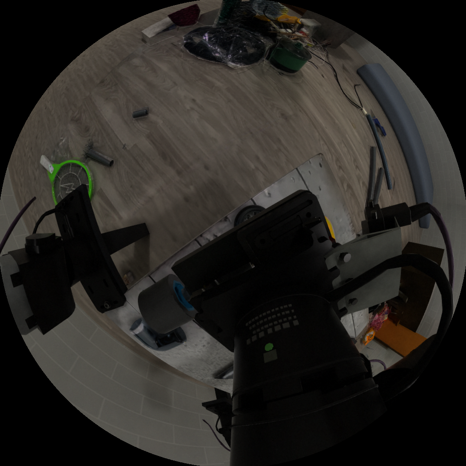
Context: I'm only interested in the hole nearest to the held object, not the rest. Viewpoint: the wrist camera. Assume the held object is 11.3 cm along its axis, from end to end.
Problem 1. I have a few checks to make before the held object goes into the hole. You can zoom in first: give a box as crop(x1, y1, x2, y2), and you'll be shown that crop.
crop(140, 240, 240, 340)
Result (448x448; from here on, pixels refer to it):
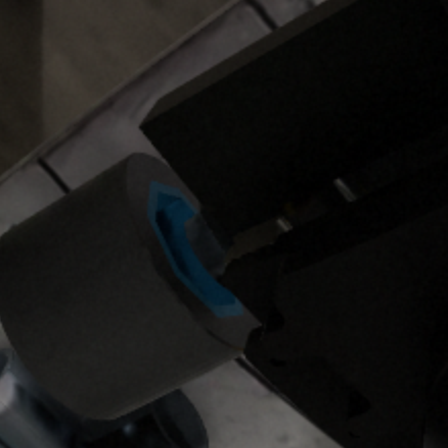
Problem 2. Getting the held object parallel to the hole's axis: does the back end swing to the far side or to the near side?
near side
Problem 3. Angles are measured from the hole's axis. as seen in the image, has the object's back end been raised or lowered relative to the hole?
it's been raised.
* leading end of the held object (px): (212, 256)
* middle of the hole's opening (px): (196, 249)
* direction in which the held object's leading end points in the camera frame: [-0.79, 0.58, -0.17]
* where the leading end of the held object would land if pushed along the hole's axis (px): (204, 260)
